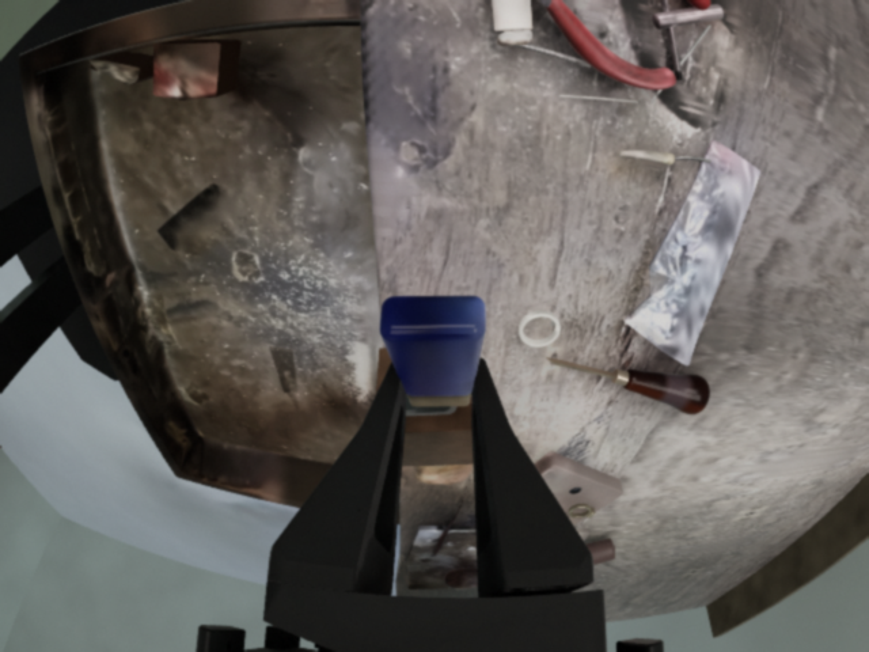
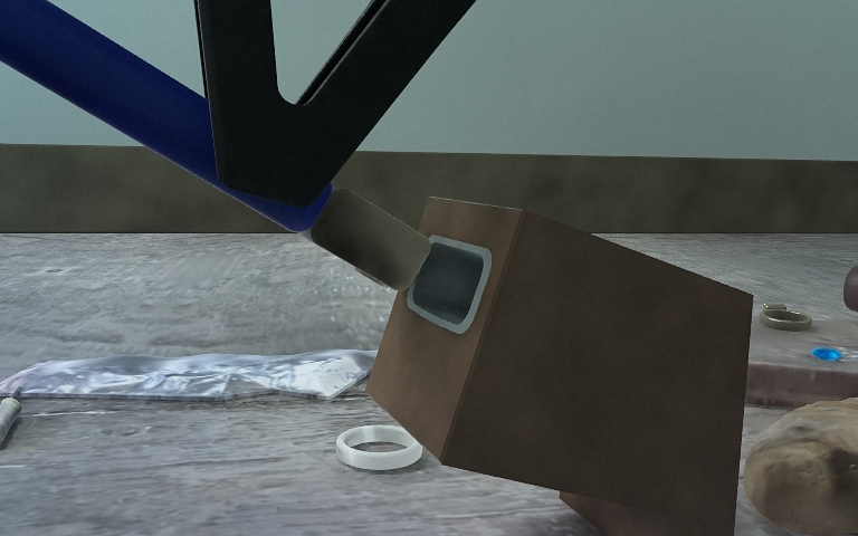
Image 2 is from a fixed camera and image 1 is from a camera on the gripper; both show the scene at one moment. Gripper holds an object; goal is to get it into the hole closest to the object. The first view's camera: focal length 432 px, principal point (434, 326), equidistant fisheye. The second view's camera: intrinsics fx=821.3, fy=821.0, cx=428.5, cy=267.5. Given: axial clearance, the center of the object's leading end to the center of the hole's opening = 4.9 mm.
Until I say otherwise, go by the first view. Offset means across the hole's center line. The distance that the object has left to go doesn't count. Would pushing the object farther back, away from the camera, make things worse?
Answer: No
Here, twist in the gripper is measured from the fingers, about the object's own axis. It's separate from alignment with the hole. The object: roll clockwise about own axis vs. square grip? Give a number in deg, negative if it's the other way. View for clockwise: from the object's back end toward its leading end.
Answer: -1
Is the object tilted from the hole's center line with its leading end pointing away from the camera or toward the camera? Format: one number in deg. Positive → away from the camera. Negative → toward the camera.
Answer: 13
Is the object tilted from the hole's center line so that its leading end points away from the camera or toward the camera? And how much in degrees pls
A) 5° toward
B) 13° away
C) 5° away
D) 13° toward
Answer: B
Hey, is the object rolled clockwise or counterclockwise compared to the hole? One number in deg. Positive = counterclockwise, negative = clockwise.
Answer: -1
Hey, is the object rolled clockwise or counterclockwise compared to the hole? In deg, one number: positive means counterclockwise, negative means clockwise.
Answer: -1
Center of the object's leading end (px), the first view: (440, 394)
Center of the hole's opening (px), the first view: (420, 399)
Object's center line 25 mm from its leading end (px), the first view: (439, 377)
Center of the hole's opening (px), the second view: (445, 281)
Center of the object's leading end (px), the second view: (404, 264)
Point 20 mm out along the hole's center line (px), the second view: (338, 247)
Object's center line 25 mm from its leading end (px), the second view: (283, 191)
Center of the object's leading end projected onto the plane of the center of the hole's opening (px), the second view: (428, 272)
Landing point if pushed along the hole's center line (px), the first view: (441, 399)
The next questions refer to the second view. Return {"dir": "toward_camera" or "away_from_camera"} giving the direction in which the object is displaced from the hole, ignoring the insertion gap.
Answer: {"dir": "away_from_camera"}
